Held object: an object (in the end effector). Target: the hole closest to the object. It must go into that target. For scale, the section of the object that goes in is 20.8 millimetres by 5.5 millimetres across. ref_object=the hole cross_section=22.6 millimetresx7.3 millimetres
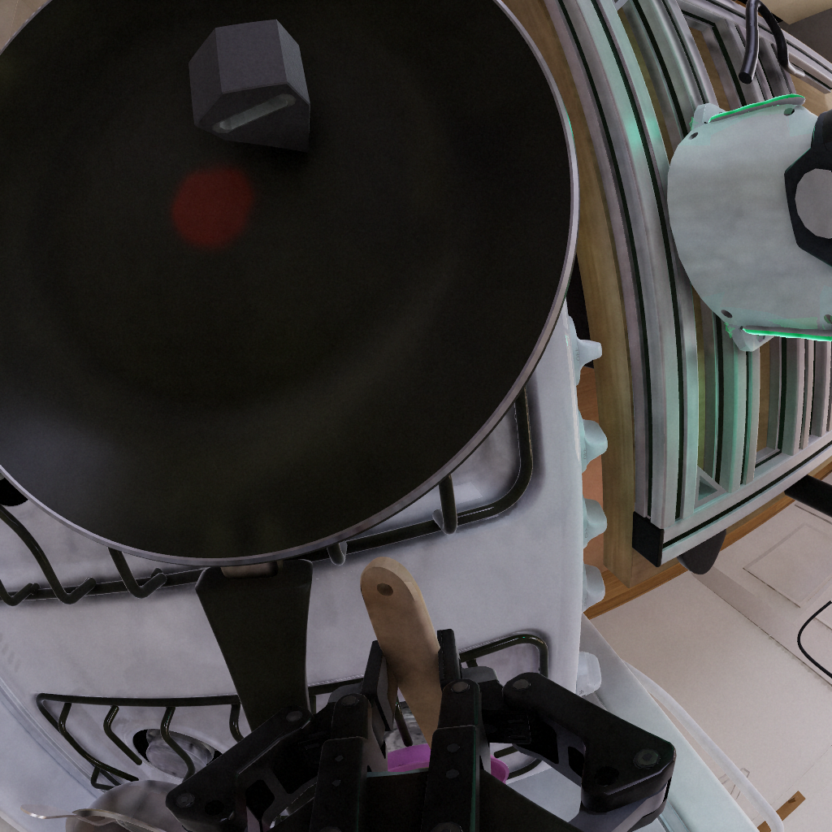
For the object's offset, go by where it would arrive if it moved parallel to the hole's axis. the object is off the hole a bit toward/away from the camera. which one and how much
toward, 6.2 mm
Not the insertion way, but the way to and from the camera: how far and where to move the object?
6.2 mm farther from the camera
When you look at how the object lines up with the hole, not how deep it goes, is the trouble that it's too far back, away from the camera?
No
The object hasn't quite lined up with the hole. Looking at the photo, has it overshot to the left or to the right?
It has overshot to the right.
